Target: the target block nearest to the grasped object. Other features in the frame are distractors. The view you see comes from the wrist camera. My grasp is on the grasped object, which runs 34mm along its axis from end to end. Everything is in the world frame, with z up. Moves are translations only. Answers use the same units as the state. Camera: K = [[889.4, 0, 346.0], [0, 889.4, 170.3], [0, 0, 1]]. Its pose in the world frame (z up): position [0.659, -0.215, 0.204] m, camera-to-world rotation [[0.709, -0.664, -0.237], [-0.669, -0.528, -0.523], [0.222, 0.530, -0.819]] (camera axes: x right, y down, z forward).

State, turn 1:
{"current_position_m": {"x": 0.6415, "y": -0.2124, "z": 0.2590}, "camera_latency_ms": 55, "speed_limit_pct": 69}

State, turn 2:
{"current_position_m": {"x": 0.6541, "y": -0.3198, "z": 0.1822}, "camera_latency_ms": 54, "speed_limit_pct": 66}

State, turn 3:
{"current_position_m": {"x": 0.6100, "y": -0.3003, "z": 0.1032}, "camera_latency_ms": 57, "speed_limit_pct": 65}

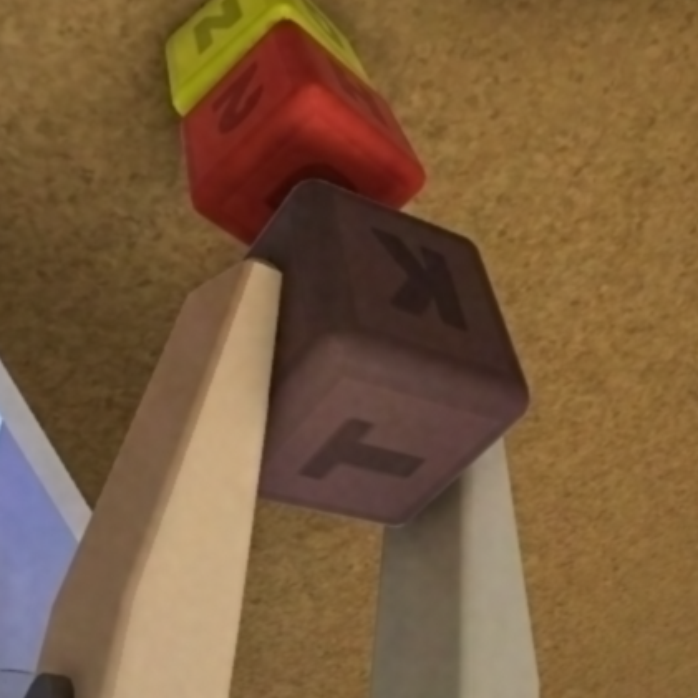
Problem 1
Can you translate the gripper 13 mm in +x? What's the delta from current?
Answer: {"x": 0.0130, "y": 0.0000, "z": 0.0000}
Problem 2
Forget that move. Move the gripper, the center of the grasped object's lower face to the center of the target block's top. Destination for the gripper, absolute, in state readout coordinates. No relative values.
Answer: {"x": 0.6095, "y": -0.3018, "z": 0.0793}
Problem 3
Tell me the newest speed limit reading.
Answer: 65%
